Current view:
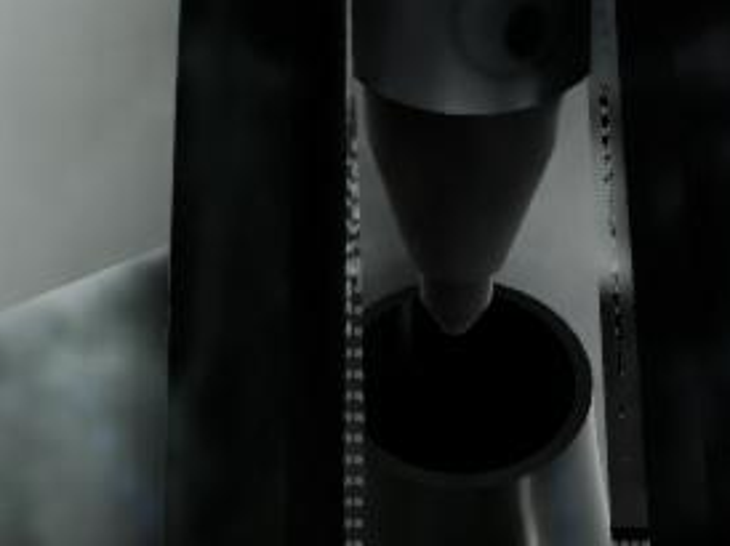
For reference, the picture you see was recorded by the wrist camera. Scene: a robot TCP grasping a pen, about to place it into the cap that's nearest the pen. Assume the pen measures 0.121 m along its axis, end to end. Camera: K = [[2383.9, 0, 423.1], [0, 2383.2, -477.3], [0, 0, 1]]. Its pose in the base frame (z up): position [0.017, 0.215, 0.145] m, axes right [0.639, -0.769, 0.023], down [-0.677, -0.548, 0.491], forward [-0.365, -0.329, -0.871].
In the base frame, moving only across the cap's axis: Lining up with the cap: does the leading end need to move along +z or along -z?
-z
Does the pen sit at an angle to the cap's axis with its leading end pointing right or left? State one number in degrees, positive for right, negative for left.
-1
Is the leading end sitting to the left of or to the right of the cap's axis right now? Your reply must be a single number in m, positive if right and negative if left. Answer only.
-0.0004
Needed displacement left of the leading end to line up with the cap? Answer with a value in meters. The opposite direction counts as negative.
-0.0004
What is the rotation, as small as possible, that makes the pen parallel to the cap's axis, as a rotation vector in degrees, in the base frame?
[-1, 1, 1]
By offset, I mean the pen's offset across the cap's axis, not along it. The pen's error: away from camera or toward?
Toward the camera.
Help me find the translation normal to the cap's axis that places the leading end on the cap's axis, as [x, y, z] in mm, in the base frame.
[0.3, -0.4, -2.5]
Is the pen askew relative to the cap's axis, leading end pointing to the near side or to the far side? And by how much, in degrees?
far side, 2°
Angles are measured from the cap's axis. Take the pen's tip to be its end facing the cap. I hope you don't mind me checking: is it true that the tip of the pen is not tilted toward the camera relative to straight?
Yes
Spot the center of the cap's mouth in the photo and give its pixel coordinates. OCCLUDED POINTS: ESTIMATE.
[460, 379]
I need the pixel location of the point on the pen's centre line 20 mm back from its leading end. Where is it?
[464, 62]
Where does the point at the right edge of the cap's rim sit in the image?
[576, 381]
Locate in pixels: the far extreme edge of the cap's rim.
[461, 290]
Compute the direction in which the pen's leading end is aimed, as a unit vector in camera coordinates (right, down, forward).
[-0.02, 0.86, 0.50]
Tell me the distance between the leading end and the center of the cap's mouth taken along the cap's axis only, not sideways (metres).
0.0070 m
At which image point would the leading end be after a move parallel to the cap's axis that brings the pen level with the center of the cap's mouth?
[453, 413]
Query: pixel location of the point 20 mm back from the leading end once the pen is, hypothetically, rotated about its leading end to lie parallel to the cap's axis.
[457, 54]
